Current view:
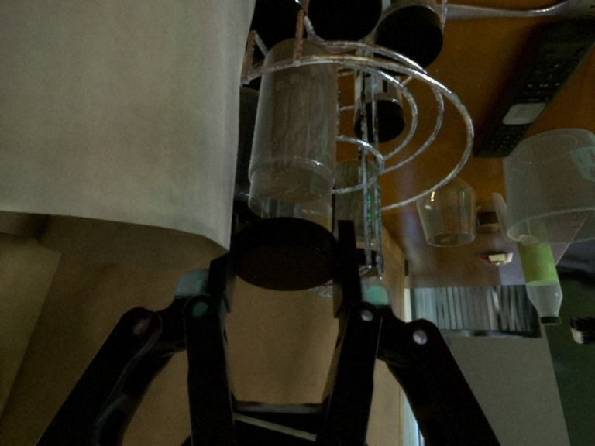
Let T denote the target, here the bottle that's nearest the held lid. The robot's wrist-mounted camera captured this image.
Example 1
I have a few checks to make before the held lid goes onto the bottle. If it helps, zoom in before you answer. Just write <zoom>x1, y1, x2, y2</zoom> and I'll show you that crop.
<zoom>210, 120, 380, 290</zoom>
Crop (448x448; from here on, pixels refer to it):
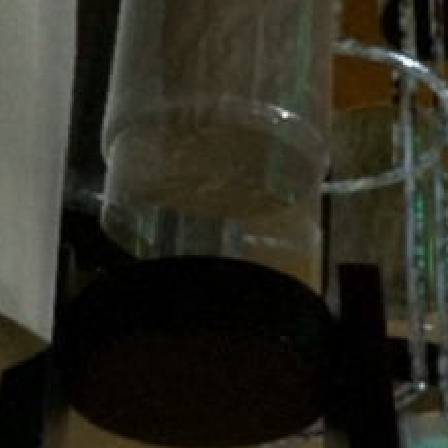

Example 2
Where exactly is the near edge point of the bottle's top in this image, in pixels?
(219, 123)

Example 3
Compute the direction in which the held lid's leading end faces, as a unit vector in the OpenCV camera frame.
[0.02, -0.82, 0.57]

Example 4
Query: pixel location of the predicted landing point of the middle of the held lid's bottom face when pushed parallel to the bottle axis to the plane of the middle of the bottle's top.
(213, 167)

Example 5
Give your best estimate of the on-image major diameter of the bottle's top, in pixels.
199

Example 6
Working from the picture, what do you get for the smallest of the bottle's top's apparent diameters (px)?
95

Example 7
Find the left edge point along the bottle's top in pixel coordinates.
(115, 167)

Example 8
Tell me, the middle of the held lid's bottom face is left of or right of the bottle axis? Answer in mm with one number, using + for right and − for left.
0

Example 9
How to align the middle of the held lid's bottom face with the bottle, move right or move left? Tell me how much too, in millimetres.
0 mm

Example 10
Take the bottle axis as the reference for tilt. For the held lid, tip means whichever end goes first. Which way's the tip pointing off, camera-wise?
Away from the camera.

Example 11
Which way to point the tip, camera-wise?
Toward the camera.

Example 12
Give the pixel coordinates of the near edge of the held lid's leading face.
(205, 253)

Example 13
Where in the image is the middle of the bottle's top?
(215, 175)

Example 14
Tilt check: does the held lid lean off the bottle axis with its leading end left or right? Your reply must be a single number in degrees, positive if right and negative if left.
-2

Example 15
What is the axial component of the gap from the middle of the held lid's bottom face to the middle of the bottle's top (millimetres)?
32

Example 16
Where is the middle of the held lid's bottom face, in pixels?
(201, 331)

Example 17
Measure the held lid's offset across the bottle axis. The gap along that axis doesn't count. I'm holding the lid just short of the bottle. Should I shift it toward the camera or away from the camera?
I should shift it away from the camera.

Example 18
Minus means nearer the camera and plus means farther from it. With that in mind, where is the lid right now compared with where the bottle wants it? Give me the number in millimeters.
-3 mm

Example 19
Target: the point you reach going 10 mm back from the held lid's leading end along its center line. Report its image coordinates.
(198, 383)
